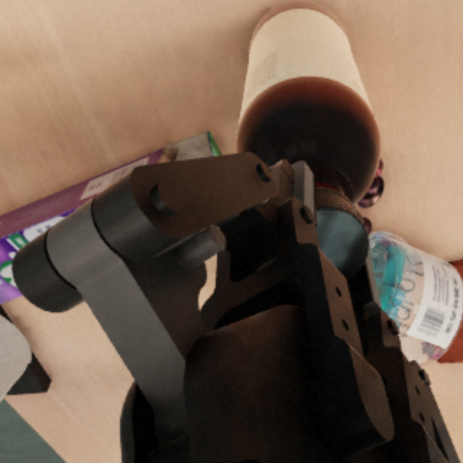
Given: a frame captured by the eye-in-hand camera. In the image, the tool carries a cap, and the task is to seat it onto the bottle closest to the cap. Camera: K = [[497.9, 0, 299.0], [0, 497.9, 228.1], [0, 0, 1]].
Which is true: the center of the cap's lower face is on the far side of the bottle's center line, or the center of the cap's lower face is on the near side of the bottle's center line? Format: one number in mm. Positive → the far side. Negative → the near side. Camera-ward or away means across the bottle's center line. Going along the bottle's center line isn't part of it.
-5.1
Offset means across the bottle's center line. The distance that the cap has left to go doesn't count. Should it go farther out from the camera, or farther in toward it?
Farther out from the camera, 5.1 mm.
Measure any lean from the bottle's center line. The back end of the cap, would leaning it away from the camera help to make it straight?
Yes
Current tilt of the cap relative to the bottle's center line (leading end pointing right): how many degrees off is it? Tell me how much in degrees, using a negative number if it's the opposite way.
-7
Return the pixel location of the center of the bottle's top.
(312, 199)
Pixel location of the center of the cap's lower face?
(315, 228)
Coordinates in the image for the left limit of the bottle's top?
(271, 202)
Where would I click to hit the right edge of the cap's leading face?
(358, 222)
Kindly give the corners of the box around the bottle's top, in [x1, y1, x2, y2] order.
[272, 163, 353, 230]
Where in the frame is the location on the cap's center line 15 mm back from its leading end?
(322, 247)
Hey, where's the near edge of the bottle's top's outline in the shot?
(309, 163)
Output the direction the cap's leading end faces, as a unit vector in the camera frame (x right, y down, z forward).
[-0.13, -0.42, 0.90]
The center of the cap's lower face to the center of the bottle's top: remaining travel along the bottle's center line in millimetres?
24.7 mm
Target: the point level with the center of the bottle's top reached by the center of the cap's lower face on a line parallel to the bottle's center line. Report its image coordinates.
(312, 188)
